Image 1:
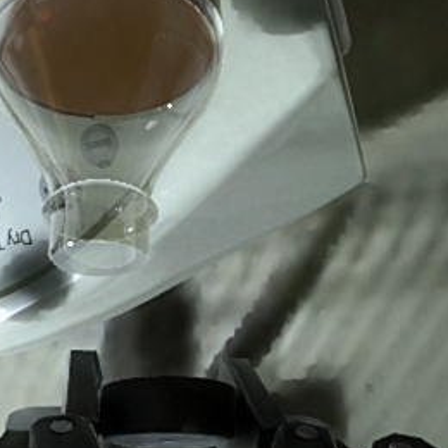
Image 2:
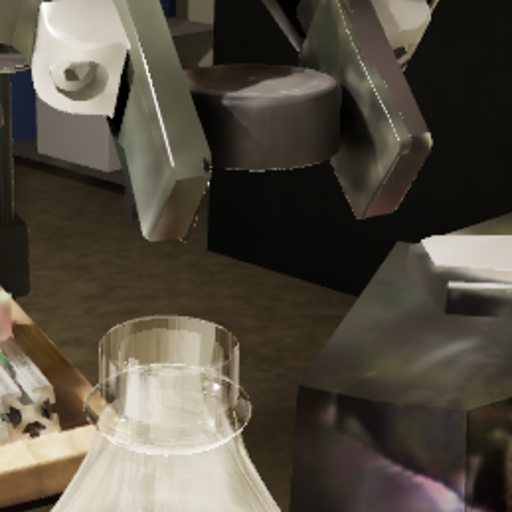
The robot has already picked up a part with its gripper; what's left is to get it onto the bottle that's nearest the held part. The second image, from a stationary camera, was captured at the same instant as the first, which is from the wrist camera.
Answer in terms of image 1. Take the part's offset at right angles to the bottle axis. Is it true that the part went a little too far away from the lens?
No
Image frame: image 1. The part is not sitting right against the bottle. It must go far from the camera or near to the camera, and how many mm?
Far from the camera, by 3 mm.
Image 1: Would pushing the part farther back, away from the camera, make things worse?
No
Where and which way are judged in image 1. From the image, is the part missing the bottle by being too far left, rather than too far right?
No
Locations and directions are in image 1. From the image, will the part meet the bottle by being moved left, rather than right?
Yes
